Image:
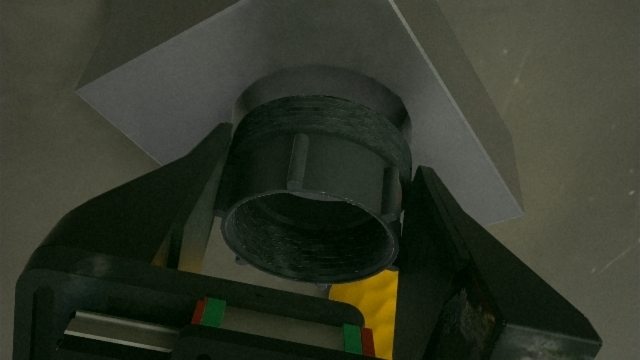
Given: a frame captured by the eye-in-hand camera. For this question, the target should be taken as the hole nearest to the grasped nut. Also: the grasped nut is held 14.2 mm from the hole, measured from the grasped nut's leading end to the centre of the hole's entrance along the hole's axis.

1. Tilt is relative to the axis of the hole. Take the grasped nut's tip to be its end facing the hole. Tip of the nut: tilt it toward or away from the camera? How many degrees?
Away, 3°
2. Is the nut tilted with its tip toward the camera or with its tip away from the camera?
It's tilted 3° with its tip toward the camera.
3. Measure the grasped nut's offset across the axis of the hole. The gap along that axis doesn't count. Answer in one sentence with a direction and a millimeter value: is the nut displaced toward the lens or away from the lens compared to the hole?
It is displaced 5.4 mm toward the lens.
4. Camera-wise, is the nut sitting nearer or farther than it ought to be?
nearer
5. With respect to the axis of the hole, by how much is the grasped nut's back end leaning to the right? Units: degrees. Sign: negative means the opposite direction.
-2
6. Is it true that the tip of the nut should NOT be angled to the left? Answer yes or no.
no
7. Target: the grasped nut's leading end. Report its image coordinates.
(321, 155)
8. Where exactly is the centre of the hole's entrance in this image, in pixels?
(321, 135)
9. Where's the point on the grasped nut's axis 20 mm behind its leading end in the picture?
(313, 207)
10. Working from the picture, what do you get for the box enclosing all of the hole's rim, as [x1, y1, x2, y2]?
[231, 62, 412, 193]
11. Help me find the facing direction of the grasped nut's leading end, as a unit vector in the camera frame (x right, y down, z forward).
[0.12, -0.80, 0.59]
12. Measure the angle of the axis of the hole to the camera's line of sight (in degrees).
46°
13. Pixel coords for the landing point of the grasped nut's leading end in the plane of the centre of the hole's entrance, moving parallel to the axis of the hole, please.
(324, 124)
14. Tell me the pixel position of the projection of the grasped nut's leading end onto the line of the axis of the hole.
(317, 166)
